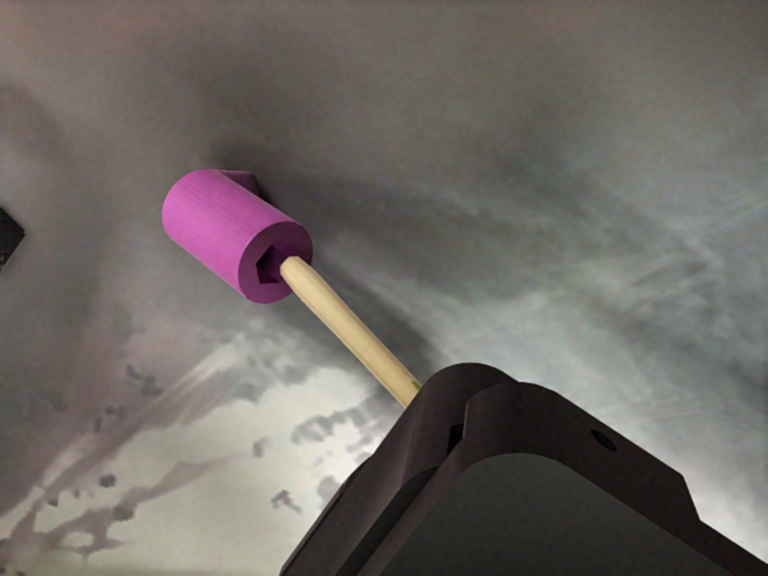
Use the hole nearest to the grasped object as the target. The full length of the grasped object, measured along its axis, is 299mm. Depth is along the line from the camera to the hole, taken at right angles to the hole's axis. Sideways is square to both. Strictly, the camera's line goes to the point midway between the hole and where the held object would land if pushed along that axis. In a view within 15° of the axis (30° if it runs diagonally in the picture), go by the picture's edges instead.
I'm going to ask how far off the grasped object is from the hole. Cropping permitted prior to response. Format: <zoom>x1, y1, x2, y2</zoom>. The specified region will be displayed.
<zoom>220, 190, 380, 350</zoom>
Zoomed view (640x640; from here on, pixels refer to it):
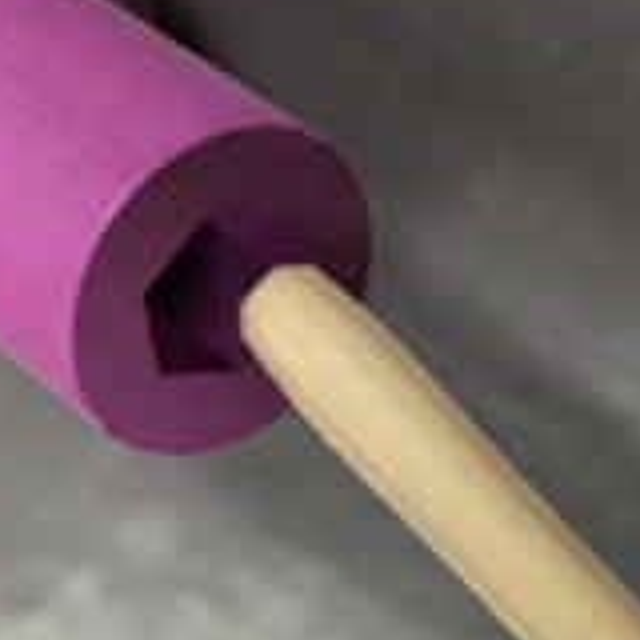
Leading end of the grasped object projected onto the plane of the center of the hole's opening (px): (251, 278)
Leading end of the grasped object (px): (265, 288)
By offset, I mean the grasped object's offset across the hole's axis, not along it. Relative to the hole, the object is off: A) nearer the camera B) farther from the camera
B
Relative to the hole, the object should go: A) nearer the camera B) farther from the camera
A
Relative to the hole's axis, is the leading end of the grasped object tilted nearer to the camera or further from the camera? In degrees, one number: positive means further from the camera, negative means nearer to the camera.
-10.0
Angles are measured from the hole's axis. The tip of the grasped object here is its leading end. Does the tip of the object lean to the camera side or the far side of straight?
It leans to the camera side, by 10.0°.
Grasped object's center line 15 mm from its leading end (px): (411, 442)
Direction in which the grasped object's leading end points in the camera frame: [-0.62, -0.61, 0.50]
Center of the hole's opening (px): (226, 293)
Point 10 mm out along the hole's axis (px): (323, 362)
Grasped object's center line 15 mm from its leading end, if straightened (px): (416, 393)
